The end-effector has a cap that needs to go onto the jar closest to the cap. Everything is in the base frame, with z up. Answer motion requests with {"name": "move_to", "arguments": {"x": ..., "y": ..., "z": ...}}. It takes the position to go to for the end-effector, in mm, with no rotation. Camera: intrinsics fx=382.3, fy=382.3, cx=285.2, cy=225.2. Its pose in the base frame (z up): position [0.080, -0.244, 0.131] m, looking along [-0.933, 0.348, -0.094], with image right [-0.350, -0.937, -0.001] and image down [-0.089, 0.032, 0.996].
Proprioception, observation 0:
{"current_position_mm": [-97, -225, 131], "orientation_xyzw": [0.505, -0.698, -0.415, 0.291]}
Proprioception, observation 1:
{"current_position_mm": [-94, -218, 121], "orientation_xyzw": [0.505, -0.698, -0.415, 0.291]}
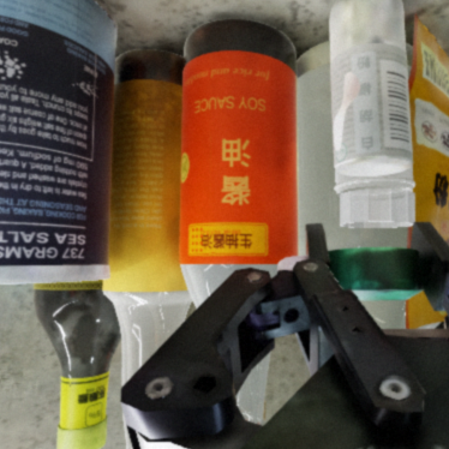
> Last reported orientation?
[0.505, -0.698, -0.415, 0.291]
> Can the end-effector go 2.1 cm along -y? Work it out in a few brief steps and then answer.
Now at [-94, -218, 121]
Move by [0, -21, 0]
x: -94 + 0 = -94
y: -218 - 21 = -239
z: 121 + 0 = 121
Final answer: {"name": "move_to", "arguments": {"x": -94, "y": -239, "z": 121}}
